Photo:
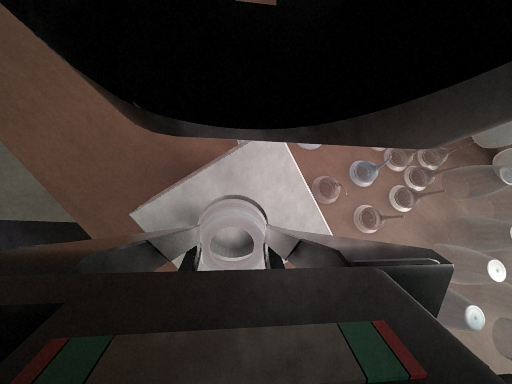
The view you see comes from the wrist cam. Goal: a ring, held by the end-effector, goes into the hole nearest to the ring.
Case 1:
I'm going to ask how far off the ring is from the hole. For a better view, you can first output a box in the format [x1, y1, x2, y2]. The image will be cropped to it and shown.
[170, 160, 300, 290]
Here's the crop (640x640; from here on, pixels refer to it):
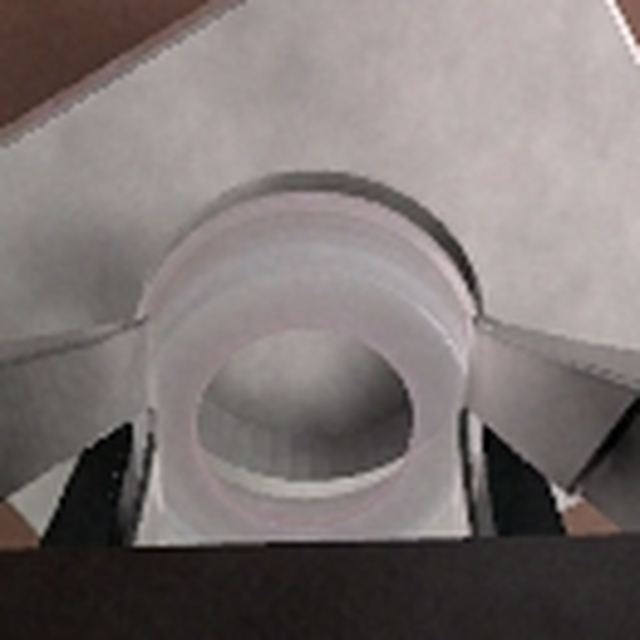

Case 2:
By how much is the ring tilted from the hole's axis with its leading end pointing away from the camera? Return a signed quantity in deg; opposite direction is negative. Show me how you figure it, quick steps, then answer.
If it were straight, the ring would be seen about 29° from end-on
It's seen about 26° from end-on
Its rear end leans 29 - 26 = 3° nearer to the camera, so its leading end points further from the camera
Answer: +3

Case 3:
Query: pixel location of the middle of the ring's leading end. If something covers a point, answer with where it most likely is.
[309, 357]

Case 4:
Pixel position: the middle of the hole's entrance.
[314, 334]

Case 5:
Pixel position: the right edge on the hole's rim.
[484, 343]

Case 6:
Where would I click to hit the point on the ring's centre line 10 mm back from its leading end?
[308, 394]

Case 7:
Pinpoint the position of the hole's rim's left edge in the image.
[137, 325]

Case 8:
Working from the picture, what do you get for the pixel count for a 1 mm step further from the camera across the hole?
6.7

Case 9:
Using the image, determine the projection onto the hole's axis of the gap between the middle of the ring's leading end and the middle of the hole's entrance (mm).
6.0

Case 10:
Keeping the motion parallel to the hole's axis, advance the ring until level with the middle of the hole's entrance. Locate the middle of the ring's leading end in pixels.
[311, 334]

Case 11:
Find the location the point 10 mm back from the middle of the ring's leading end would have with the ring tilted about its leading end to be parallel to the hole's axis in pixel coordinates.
[306, 399]

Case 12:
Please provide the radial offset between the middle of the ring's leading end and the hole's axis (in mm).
0.3
